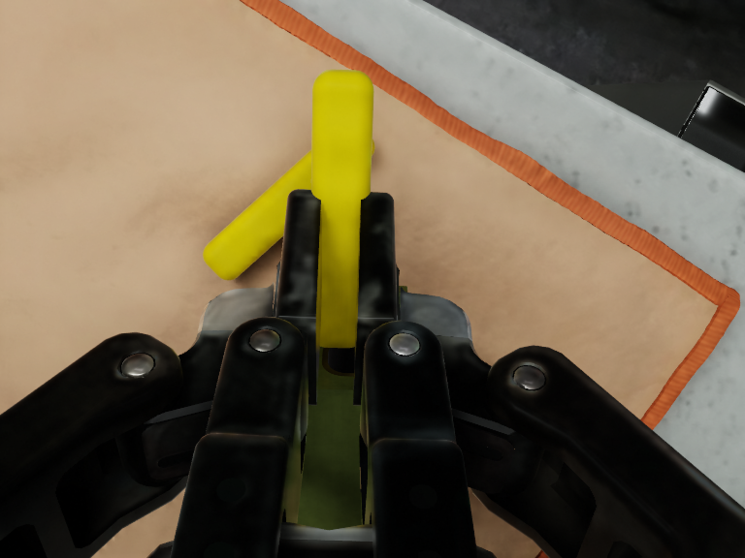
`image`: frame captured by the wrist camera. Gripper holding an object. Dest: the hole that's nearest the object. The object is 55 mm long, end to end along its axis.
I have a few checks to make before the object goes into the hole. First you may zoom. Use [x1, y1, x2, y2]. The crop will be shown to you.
[210, 160, 470, 420]
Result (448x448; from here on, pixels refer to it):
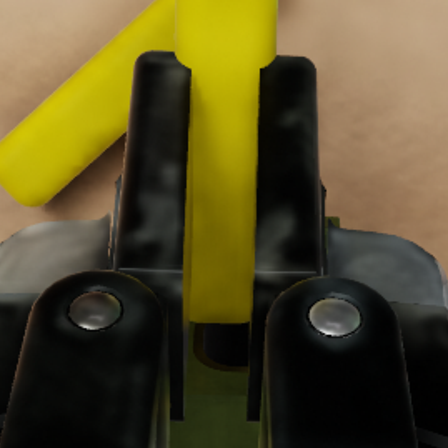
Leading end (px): (219, 316)
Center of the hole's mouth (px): (254, 339)
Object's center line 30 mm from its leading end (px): (225, 72)
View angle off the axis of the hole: 56 degrees
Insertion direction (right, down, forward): [-0.04, 0.87, 0.48]
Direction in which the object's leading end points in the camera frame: [-0.04, 0.95, 0.32]
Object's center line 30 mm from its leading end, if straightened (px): (224, 88)
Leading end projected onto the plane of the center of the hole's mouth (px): (219, 319)

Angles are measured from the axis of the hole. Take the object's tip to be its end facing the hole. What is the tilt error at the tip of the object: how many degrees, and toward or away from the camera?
10° toward the camera

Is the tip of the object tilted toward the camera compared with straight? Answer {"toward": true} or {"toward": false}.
{"toward": true}

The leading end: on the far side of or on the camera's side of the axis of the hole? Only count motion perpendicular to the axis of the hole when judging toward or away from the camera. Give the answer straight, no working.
Far side

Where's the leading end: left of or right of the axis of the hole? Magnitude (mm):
Left, 4.3 mm

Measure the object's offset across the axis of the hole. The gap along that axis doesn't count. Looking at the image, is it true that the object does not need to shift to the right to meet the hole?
No
